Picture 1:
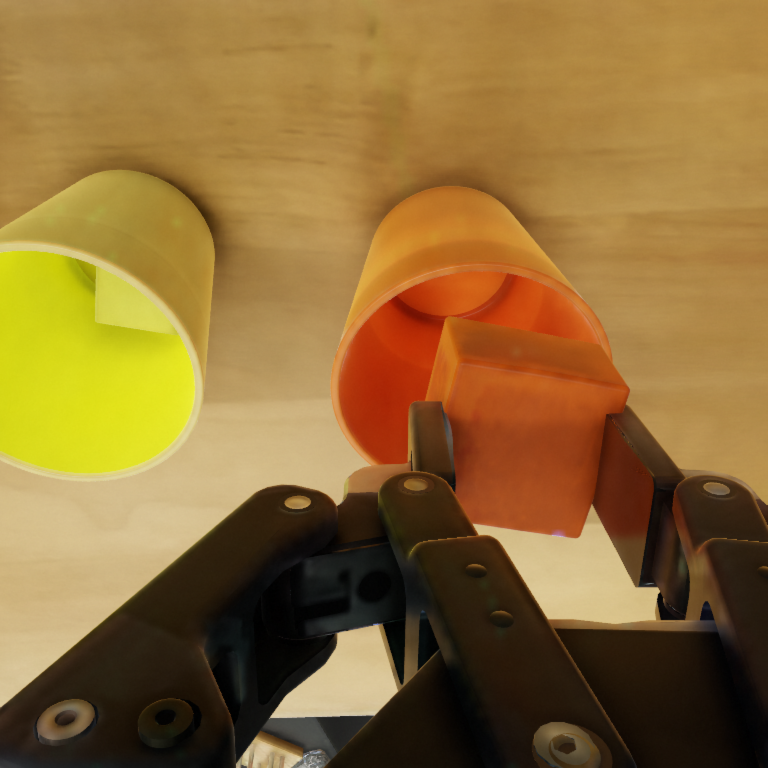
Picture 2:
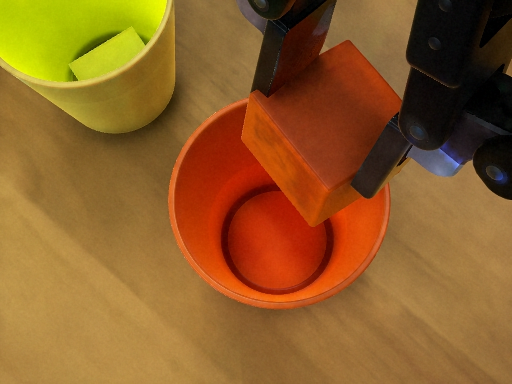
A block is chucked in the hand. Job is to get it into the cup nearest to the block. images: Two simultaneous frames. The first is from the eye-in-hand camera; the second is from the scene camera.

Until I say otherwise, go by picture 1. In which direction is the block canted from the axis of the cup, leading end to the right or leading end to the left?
left
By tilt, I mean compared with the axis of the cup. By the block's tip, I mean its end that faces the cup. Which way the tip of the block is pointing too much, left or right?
It points too much to the left.
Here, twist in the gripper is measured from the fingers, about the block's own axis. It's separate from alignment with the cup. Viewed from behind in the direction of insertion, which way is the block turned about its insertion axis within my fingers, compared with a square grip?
Clockwise
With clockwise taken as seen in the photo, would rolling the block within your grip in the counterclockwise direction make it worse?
No
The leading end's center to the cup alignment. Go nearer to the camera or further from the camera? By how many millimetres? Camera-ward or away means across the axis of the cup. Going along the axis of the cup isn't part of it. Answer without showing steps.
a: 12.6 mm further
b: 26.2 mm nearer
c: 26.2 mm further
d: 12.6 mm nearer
a
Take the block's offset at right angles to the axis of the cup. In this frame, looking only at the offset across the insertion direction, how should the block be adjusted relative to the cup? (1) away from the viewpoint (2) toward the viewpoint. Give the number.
1
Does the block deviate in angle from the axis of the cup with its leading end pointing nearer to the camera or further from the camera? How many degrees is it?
further, 12°
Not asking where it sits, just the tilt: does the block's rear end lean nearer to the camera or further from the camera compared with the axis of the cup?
nearer
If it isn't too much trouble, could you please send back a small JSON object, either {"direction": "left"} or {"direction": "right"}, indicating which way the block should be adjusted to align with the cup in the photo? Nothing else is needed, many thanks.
{"direction": "left"}
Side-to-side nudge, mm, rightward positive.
-7.7 mm
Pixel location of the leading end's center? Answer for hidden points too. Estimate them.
(504, 400)
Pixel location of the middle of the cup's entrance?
(471, 390)
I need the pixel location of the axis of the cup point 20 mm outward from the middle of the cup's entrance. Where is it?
(479, 435)
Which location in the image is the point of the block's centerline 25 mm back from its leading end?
(521, 447)
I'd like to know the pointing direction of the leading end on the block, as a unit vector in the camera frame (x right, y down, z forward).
[0.00, -0.38, 0.93]
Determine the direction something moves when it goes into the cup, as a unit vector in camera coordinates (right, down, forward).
[-0.01, -0.57, 0.82]
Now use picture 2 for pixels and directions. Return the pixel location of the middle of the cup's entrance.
(279, 196)
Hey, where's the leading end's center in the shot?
(320, 155)
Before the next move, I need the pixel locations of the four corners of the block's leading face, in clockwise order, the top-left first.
(239, 139), (328, 86), (400, 172), (311, 231)
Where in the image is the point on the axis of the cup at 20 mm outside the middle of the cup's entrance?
(279, 181)
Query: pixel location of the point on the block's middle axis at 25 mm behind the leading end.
(338, 115)
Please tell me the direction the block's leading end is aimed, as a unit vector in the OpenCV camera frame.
[-0.12, 0.41, 0.91]
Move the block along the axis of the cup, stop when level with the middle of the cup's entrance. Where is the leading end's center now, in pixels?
(315, 176)
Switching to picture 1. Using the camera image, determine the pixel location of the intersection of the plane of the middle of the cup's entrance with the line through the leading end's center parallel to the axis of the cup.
(491, 347)
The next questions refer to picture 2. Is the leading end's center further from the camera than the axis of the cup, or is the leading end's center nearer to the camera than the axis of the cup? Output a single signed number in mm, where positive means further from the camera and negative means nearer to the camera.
+9.0
